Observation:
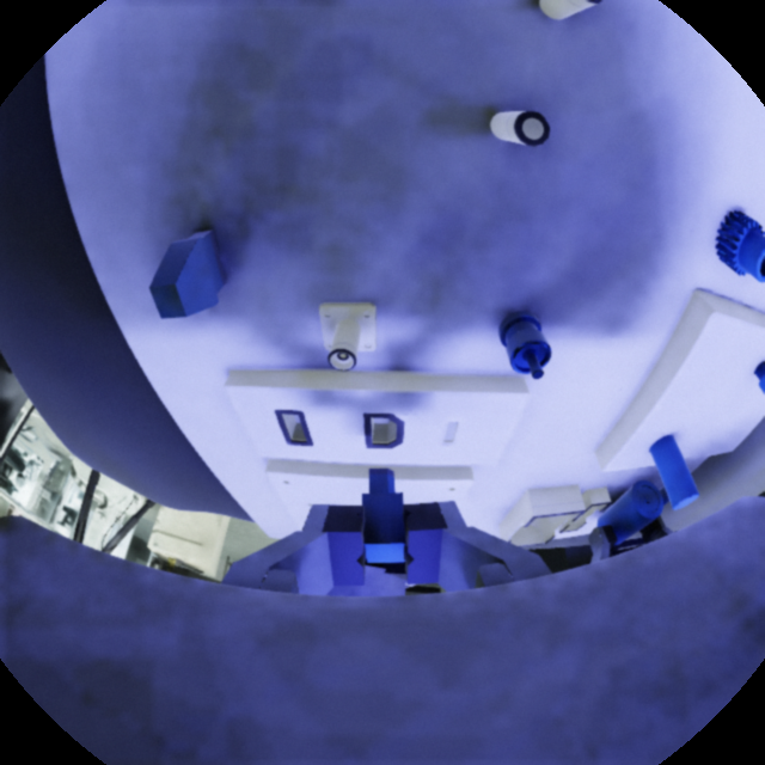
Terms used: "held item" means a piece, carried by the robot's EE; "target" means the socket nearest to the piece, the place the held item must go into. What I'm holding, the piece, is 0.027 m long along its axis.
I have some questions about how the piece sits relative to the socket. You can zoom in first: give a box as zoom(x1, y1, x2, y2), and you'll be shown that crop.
zoom(280, 390, 500, 610)
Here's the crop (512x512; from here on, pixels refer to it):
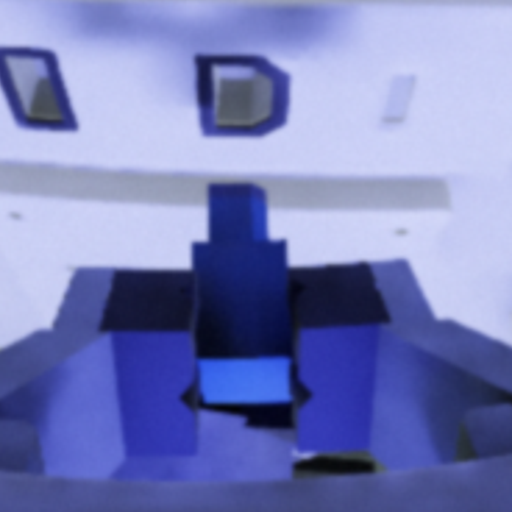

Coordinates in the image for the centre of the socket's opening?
[242, 99]

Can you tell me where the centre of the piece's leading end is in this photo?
[238, 211]

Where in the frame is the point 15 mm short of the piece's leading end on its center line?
[242, 303]

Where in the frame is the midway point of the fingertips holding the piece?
[242, 309]

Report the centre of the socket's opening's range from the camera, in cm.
13.1 cm

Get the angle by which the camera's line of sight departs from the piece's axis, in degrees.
61

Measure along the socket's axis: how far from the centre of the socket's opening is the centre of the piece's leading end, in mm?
24.2 mm

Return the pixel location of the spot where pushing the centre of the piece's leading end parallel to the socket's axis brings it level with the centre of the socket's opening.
[244, 83]

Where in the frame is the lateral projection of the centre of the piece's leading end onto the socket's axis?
[236, 225]

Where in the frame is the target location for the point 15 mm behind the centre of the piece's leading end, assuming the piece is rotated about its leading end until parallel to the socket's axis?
[234, 304]

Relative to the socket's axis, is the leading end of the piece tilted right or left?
left

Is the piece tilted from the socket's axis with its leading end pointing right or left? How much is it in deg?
4 degrees left

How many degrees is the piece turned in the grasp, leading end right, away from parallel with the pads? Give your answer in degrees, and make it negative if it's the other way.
0

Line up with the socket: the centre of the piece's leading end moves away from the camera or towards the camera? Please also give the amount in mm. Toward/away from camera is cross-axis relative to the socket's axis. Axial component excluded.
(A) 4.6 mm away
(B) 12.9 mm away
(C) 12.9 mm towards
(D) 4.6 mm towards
A

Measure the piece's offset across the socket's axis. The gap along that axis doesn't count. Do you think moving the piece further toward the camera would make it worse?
Yes
